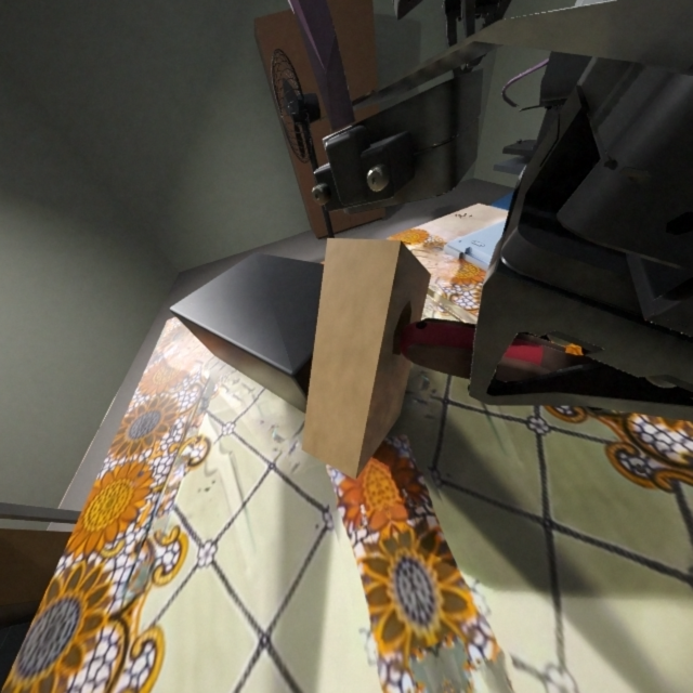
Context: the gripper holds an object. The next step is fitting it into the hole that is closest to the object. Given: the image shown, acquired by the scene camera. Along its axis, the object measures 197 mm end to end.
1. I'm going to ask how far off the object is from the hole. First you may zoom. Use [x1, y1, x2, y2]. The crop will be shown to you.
[330, 250, 570, 490]
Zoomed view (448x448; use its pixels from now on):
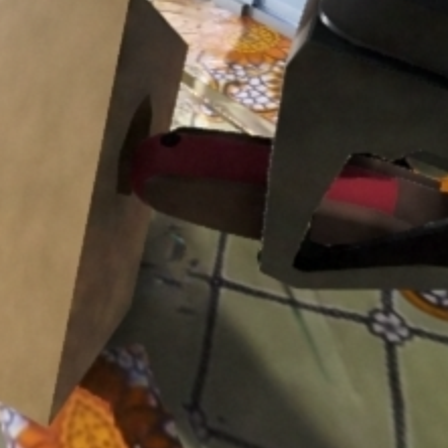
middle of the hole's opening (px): [135, 149]
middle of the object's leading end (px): [137, 165]
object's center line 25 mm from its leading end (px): [219, 182]
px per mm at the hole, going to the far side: 0.7
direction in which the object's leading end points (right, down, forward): [-0.82, -0.21, 0.53]
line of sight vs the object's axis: 72°
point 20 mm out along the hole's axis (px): [199, 162]
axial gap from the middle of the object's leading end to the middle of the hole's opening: 2.0 mm
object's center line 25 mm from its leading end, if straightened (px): [220, 184]
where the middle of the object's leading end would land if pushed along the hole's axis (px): [131, 164]

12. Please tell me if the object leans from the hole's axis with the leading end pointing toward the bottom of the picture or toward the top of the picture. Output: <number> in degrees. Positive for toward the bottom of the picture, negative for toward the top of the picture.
+1

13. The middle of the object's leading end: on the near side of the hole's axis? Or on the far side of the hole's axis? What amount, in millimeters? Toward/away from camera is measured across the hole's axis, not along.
Unclear from this view: somewhere between 7.0 mm to the near side and 6.0 mm to the far side. I'd look again from closer, or from another side.

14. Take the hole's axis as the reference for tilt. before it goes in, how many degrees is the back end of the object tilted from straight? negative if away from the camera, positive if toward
+6°

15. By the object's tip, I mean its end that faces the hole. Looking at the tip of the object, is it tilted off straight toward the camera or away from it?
Away
